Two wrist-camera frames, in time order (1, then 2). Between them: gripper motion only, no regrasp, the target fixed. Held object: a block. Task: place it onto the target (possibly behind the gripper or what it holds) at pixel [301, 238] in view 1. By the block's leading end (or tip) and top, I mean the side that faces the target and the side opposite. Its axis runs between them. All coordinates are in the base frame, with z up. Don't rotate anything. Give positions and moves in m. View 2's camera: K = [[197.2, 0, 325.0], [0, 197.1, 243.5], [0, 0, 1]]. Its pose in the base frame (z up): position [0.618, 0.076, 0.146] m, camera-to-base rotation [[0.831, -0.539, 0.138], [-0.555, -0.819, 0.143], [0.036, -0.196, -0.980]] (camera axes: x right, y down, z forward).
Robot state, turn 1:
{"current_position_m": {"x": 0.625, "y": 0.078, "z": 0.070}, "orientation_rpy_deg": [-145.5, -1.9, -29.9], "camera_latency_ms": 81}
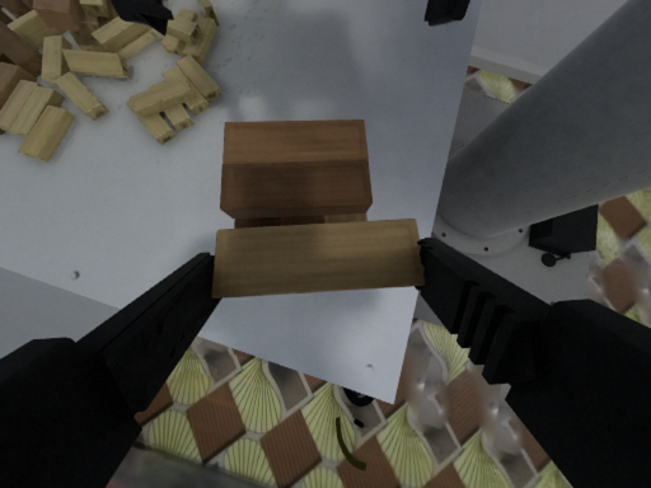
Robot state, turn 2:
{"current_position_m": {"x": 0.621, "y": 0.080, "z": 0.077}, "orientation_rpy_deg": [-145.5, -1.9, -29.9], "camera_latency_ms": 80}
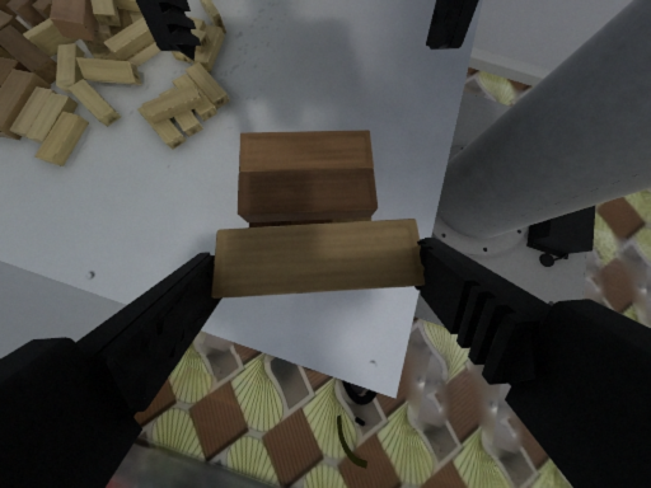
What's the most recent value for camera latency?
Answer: 80 ms
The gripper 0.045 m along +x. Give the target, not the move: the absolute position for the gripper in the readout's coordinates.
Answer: {"x": 0.666, "y": 0.080, "z": 0.077}
